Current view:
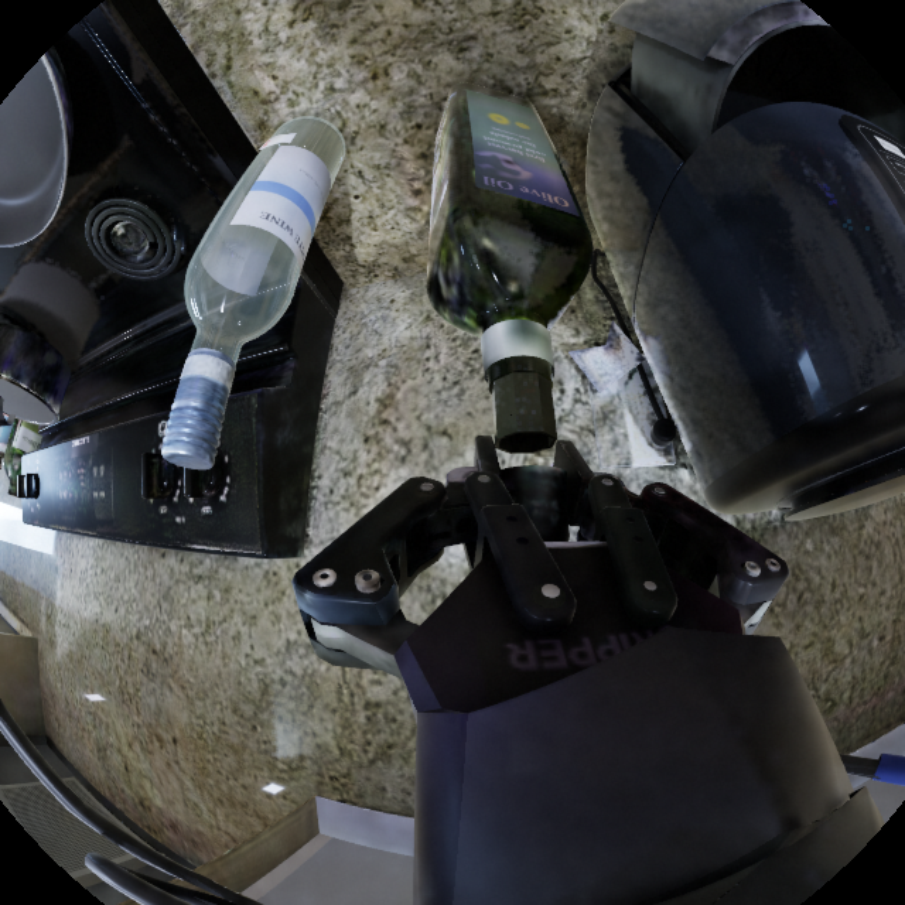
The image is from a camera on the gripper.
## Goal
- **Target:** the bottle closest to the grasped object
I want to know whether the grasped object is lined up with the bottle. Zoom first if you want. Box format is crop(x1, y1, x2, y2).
crop(430, 420, 580, 570)
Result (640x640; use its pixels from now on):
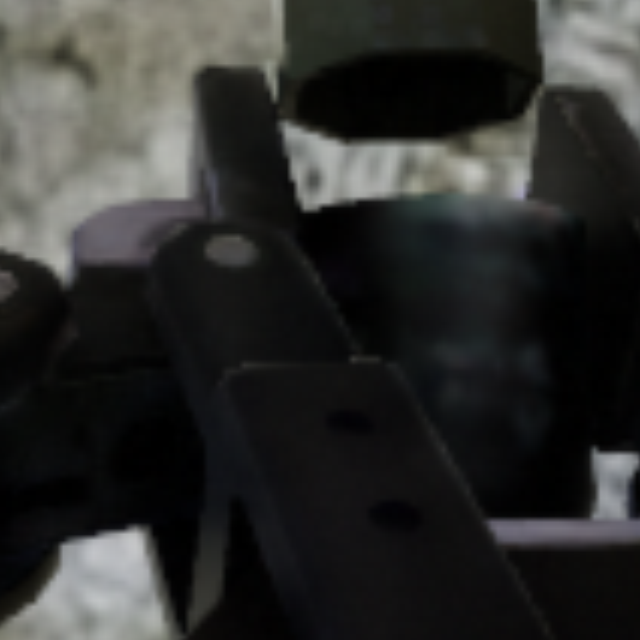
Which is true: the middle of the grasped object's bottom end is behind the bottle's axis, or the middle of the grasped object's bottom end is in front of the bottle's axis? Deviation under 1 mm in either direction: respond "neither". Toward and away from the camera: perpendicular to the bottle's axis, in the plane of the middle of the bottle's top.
behind
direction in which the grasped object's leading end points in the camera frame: [0.02, -0.95, 0.30]
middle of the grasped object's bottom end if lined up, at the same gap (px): (417, 213)
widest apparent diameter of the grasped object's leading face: 322 px
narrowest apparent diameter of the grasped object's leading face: 79 px
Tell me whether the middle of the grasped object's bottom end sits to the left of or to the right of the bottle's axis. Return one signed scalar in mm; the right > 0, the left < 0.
1
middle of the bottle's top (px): (409, 99)
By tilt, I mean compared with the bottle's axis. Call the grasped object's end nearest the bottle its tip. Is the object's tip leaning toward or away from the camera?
It's leaning toward the camera.
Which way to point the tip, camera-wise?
Away from the camera.
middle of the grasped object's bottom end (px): (425, 236)
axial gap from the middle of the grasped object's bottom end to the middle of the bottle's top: 11 mm
